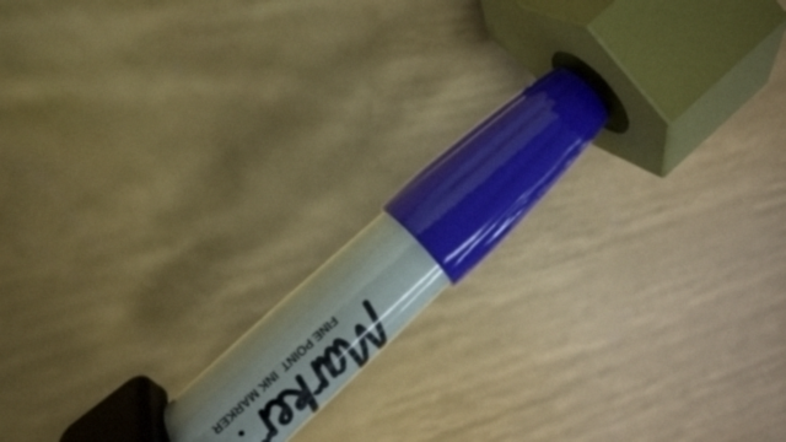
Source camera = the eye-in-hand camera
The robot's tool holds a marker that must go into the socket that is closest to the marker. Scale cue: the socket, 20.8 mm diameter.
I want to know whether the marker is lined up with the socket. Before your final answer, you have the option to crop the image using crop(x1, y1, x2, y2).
crop(320, 0, 680, 360)
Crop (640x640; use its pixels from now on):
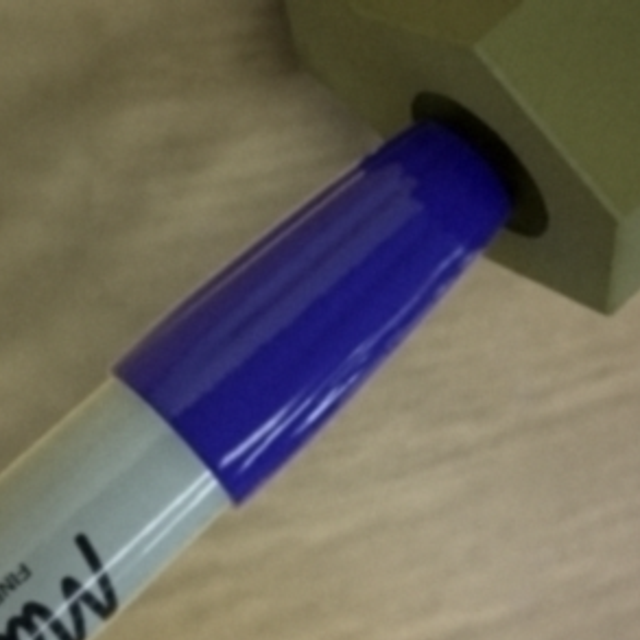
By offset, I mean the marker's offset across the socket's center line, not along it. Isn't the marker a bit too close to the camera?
No
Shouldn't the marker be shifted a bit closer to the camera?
Yes
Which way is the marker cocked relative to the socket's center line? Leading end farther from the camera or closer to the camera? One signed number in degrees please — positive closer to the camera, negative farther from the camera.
-1
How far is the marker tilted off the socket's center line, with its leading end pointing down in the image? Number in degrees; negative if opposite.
-1
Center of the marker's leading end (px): [460, 172]
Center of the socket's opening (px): [478, 165]
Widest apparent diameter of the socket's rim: 188 px
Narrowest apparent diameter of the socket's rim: 67 px
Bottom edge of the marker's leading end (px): [507, 222]
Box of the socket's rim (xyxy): [411, 91, 549, 237]
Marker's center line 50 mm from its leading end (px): [133, 474]
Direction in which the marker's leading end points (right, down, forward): [0.73, -0.67, 0.10]
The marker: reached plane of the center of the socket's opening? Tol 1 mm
Yes
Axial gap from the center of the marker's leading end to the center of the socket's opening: 0.8 mm
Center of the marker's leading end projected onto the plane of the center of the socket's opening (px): [465, 167]
